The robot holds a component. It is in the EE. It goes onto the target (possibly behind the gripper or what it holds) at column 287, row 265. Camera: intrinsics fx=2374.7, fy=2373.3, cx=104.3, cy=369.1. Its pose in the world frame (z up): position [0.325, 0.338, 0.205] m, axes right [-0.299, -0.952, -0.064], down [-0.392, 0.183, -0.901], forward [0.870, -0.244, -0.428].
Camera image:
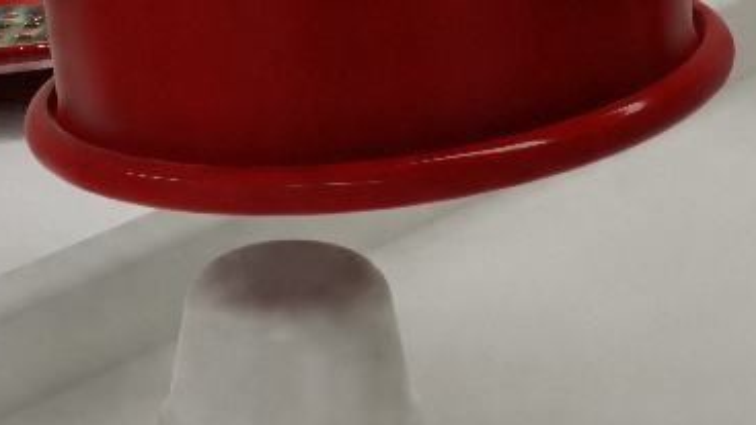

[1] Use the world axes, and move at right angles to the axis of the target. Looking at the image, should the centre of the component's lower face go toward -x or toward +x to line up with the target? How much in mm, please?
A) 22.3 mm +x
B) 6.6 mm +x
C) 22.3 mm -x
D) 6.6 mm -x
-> B
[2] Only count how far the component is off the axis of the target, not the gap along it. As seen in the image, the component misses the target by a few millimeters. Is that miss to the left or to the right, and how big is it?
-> To the right, 12.1 mm
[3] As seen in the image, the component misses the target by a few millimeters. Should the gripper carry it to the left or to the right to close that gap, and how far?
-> To the left, 12.1 mm
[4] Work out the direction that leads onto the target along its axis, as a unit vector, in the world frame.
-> [0.00, 0.00, -1.00]
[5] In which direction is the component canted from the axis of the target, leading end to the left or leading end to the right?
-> right
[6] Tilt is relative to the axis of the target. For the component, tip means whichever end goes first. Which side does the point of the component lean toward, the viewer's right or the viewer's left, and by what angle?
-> The viewer's right, 5°
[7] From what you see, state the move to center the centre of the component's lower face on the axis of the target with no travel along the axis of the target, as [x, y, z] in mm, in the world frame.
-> [6.6, 10.4, 0.0]
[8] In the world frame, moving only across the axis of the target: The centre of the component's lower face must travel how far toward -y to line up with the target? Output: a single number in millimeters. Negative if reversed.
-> -10.4
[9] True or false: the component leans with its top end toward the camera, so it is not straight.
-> False
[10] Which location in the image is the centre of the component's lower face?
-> (373,100)
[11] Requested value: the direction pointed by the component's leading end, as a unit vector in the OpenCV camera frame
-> [0.15, 0.91, 0.38]
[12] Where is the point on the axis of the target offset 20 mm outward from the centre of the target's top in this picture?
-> (282,128)
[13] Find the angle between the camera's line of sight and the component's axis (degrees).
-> 73°
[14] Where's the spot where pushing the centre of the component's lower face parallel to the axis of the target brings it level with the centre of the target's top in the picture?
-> (376,269)
